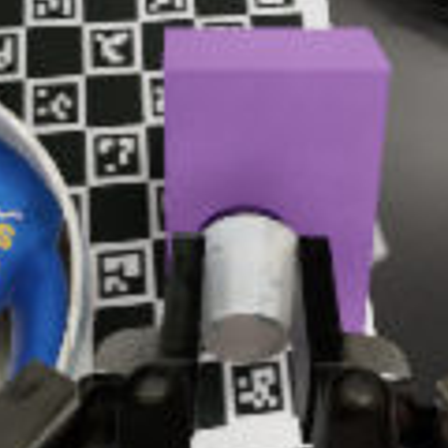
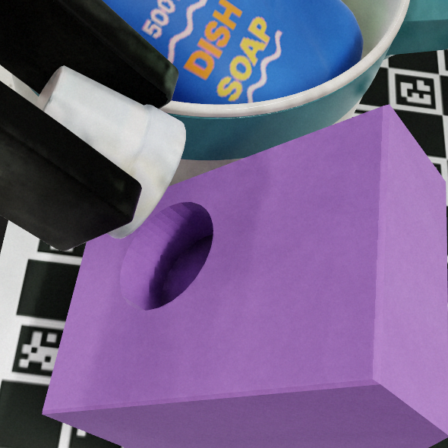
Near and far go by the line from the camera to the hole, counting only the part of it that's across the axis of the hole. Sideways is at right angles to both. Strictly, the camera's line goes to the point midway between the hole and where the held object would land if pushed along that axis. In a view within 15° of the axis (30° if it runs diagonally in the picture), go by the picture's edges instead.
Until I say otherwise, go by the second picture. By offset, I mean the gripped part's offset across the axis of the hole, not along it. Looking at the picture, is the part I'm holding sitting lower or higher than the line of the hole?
higher

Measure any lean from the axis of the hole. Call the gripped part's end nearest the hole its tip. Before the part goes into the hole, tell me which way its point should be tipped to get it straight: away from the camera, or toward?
Away

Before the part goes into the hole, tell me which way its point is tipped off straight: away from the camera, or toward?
Toward

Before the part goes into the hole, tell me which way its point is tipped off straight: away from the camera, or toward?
Toward

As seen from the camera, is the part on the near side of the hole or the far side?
near

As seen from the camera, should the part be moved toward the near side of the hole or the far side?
far
